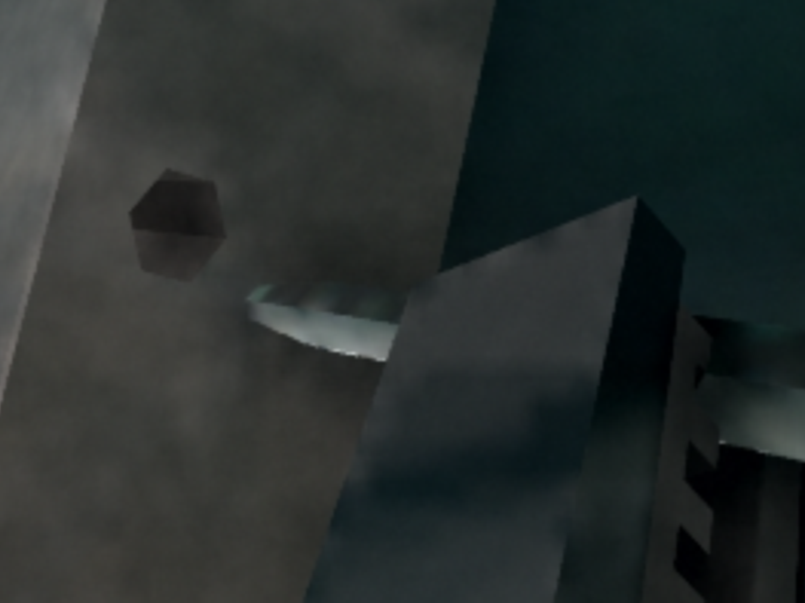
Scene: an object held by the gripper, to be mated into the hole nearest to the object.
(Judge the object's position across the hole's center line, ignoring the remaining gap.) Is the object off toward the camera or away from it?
away
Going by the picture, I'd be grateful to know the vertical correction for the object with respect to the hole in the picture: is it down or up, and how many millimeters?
Up, 4.2 mm
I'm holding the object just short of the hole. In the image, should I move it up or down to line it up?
up
